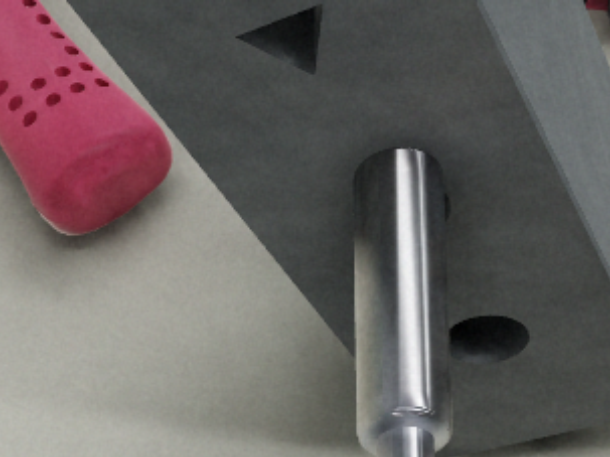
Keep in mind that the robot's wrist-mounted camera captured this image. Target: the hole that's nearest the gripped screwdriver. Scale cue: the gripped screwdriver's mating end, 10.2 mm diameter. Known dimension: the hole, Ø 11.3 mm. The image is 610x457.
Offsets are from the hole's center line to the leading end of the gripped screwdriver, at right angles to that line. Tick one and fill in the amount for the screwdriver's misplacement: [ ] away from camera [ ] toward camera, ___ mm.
Toward camera, 6.3 mm
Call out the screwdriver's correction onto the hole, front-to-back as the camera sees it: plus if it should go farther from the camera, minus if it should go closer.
+6.3 mm
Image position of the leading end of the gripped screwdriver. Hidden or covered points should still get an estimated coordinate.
(398, 176)
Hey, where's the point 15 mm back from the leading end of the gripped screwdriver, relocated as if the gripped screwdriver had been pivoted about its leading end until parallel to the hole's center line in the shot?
(399, 290)
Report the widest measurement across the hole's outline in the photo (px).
97
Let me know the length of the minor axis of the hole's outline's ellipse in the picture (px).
62
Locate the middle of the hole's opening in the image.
(401, 210)
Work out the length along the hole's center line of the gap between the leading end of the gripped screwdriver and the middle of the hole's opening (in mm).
0.2
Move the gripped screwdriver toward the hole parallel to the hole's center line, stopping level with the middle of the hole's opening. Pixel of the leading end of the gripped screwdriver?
(398, 174)
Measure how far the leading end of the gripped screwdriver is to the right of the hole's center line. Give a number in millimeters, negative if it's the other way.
-0.4
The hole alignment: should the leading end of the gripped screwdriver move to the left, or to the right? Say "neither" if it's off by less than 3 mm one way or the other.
neither
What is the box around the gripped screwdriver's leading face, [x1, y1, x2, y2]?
[353, 145, 443, 205]
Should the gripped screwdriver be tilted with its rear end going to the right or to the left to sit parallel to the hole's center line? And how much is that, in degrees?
1 degree left
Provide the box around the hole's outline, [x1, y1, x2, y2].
[353, 178, 450, 241]
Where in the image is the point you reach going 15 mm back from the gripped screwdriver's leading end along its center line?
(401, 290)
